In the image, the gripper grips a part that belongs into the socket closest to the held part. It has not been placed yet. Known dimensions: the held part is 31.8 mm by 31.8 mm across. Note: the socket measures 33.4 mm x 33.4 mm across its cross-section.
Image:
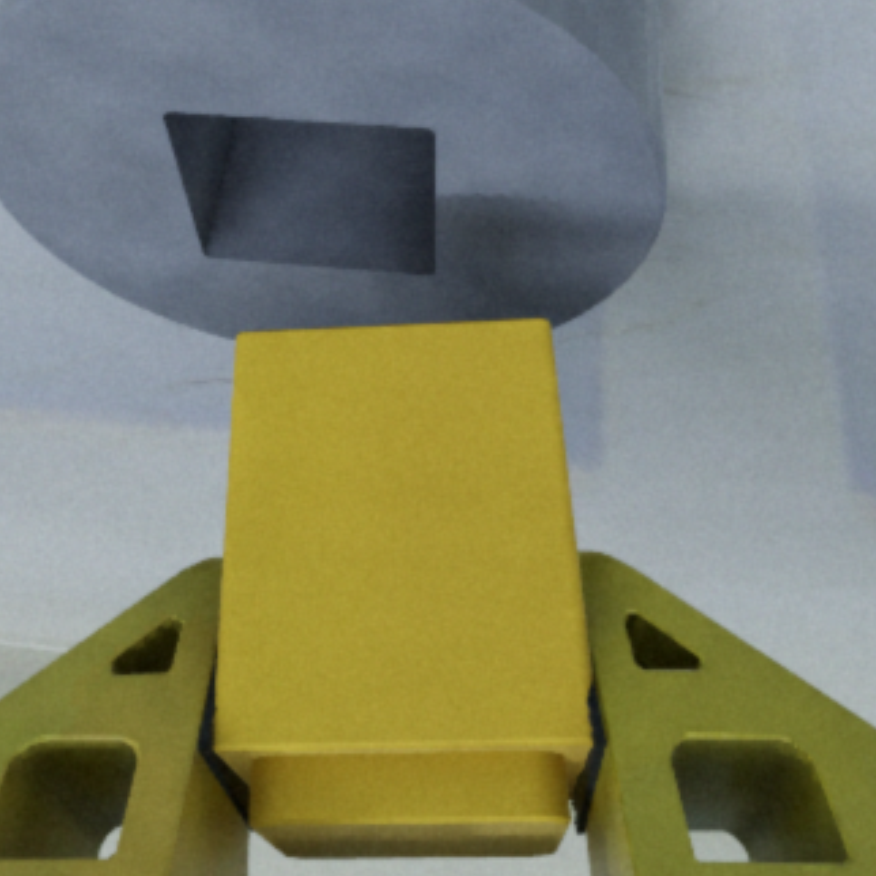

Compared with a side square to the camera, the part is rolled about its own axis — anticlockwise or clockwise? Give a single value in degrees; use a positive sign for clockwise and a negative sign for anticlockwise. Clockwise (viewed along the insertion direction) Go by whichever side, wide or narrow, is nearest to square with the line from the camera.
-2

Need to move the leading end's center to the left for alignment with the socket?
Yes

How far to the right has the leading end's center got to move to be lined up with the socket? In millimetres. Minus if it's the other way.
-14.2

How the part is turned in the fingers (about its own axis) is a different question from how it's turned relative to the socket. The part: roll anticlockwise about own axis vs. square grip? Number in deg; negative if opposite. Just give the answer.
1

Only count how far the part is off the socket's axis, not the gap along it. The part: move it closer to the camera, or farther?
Farther

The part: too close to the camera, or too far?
Too close

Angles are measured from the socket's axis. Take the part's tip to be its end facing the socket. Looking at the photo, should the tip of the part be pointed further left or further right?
It should be pointed further right.

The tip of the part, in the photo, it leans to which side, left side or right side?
left

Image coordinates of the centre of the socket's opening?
(308,199)

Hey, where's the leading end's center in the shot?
(399,391)

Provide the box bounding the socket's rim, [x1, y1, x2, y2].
[161, 111, 435, 275]

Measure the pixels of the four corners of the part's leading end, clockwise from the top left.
(233,330), (551,316), (538,442), (277,451)

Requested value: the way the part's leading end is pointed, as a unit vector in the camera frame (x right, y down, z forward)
[0.00, -0.81, 0.59]

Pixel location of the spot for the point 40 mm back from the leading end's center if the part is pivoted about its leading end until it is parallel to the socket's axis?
(355,793)

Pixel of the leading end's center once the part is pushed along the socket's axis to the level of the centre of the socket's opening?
(422,179)
